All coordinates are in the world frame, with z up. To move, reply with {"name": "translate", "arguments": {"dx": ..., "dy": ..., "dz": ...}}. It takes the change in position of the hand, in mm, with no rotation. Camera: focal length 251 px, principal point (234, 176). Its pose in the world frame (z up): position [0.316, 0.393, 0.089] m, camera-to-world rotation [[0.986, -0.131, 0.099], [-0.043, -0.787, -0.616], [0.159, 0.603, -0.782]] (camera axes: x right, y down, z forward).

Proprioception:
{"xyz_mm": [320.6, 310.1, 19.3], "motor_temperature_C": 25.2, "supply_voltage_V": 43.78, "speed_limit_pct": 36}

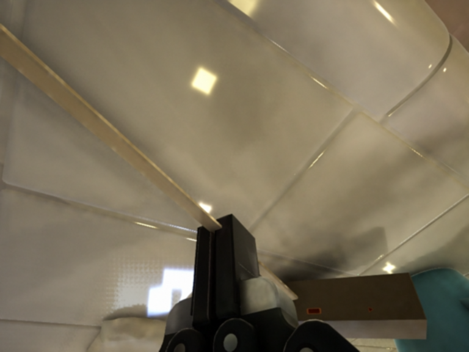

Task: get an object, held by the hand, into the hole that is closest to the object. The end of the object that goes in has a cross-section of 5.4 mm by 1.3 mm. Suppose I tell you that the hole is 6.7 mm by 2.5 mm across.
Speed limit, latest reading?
36%
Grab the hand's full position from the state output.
[320.6, 310.1, 19.3]
